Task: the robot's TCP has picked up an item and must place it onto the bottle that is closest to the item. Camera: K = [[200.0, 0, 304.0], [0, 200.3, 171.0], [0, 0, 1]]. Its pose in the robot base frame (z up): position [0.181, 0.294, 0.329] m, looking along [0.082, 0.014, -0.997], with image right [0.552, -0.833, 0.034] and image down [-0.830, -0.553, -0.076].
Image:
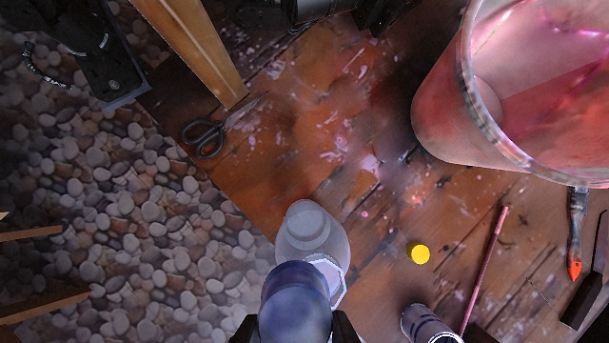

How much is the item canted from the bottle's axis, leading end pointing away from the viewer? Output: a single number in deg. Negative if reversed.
-2

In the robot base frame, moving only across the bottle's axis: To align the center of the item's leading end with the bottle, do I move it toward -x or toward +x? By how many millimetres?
+x, 8 mm

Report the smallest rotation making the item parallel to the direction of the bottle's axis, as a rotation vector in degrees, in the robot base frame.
[-1, 2, 0]

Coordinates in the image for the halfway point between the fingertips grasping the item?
[295, 321]

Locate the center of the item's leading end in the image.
[295, 294]

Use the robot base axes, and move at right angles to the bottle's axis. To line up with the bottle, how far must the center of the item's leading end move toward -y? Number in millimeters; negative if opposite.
10

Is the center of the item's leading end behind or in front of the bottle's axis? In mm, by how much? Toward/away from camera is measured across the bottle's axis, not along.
0 mm

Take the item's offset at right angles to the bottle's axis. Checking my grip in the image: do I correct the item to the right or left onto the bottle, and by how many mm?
Right, 13 mm

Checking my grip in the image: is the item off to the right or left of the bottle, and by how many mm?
Left, 13 mm

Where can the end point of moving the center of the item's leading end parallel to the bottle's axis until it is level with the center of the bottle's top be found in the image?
[295, 289]

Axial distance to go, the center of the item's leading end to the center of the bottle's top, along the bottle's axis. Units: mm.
5 mm

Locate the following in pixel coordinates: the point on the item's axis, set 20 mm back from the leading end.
[295, 324]

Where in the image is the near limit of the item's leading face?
[292, 260]

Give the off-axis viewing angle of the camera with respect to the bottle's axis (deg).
26 degrees

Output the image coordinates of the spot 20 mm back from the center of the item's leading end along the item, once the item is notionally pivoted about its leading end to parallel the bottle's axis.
[295, 322]

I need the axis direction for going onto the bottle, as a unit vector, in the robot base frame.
[0.00, 0.00, -1.00]

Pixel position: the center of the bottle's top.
[320, 285]

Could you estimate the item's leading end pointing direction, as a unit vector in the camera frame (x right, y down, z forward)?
[-0.03, 0.04, 1.00]

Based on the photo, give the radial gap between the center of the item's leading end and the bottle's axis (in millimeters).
13 mm
